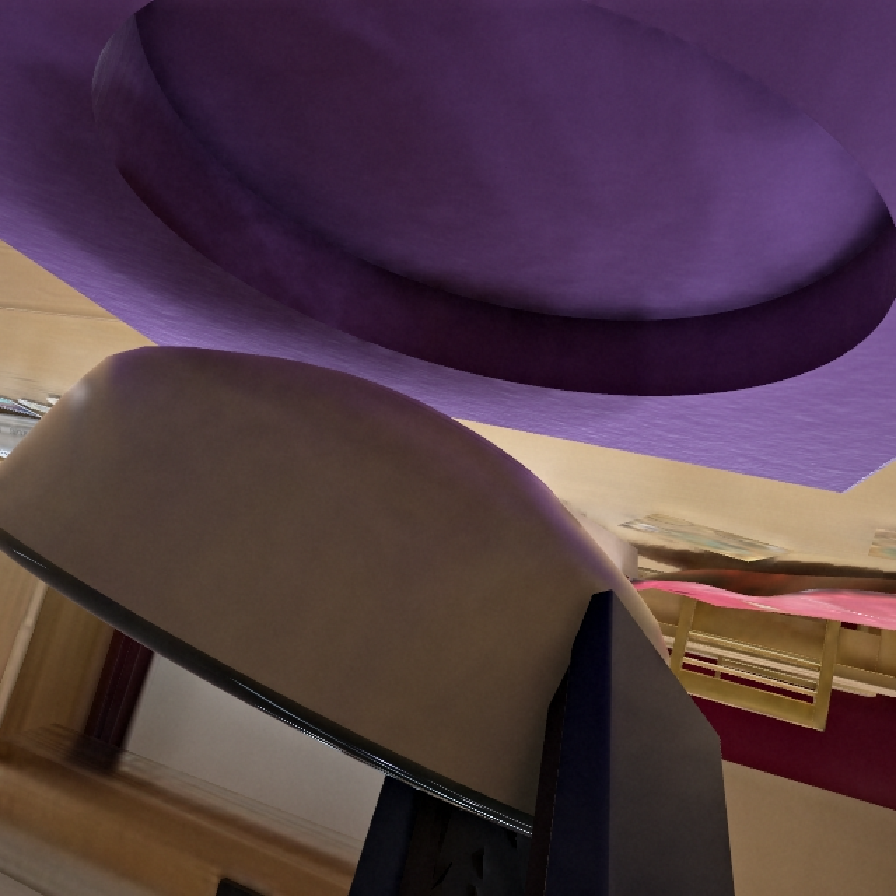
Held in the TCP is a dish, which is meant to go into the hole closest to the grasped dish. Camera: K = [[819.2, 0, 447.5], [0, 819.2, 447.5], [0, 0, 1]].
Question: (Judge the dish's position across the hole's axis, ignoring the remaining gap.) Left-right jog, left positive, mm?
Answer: -1 mm

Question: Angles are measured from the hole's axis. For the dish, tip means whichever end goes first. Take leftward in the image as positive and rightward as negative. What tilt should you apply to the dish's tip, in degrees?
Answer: 13°

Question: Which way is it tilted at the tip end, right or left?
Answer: right

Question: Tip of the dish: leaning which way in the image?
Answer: Right

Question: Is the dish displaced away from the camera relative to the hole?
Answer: Yes

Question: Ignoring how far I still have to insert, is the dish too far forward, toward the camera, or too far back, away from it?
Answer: It's too far back.

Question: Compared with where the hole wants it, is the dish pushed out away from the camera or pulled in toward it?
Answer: Pushed out

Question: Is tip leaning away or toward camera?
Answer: away

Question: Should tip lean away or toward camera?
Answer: toward
